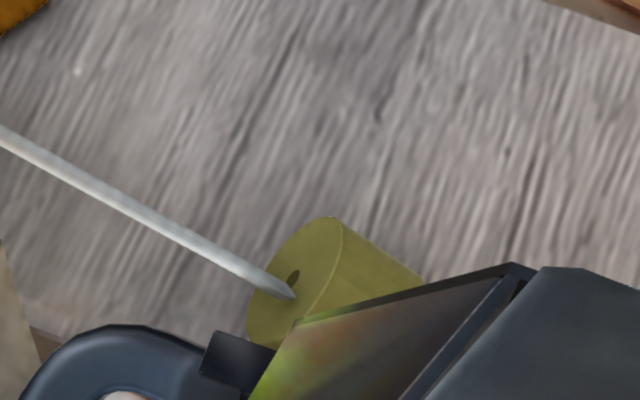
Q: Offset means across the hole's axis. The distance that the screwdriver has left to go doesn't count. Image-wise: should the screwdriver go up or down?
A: Up
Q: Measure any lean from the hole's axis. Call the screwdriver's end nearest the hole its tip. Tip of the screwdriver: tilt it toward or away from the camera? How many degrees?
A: Away, 6.5°
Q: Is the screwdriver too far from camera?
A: No
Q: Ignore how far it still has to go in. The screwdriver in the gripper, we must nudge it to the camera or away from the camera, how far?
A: Away from the camera, 9.9 mm.
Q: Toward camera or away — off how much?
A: 9.9 mm toward the camera.
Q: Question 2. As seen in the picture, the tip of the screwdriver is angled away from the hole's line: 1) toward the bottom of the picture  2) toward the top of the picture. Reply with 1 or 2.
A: 2
